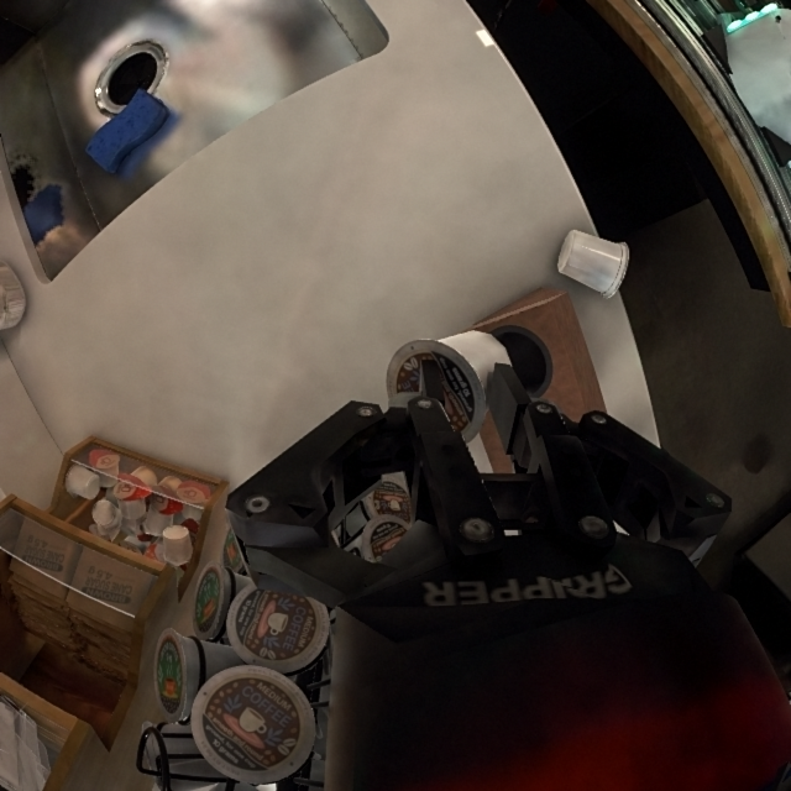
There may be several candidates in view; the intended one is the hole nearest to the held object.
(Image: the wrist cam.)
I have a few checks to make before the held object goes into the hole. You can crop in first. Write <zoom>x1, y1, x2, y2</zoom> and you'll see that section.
<zoom>400, 230, 610, 440</zoom>
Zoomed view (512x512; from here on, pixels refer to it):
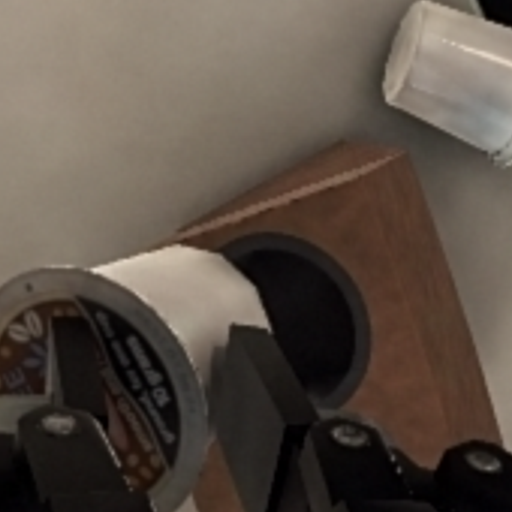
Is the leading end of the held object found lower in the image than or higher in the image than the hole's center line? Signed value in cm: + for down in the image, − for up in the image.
-1.98
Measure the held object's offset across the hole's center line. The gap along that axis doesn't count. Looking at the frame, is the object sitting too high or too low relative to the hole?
Too high
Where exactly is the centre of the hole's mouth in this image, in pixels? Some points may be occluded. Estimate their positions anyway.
(276, 330)
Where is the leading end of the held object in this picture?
(192, 329)
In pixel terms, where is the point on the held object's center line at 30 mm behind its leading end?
(122, 376)
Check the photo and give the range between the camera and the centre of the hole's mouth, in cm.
27.5 cm
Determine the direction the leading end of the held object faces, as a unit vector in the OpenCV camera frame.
[0.60, -0.35, 0.72]
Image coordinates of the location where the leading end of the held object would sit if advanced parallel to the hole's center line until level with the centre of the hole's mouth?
(292, 262)
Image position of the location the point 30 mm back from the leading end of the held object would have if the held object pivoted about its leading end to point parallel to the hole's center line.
(123, 375)
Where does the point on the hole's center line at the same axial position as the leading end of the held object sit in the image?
(175, 411)
